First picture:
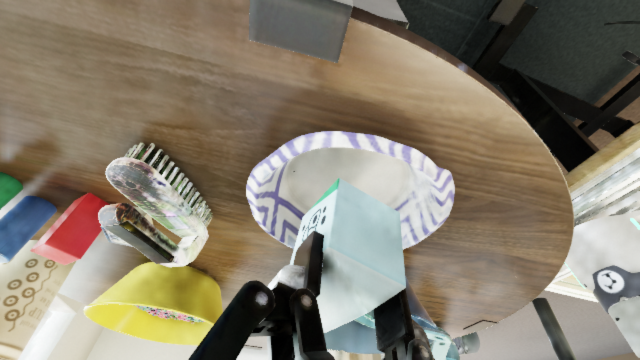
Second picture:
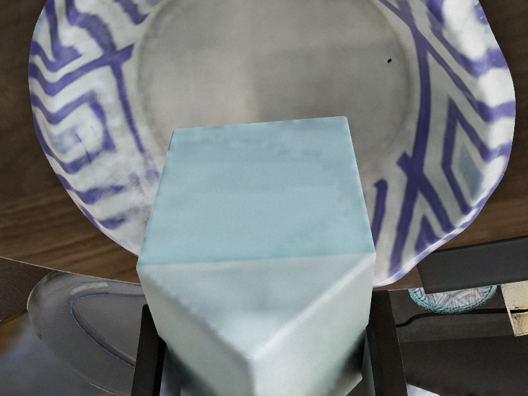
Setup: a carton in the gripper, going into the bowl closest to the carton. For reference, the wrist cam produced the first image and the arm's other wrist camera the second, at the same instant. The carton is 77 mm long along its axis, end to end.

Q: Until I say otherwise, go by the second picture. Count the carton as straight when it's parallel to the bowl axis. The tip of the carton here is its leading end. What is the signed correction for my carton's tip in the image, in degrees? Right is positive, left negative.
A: 6.0°

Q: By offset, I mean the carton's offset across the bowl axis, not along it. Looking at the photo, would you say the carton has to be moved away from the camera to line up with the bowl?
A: No

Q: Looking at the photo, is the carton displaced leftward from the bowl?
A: No
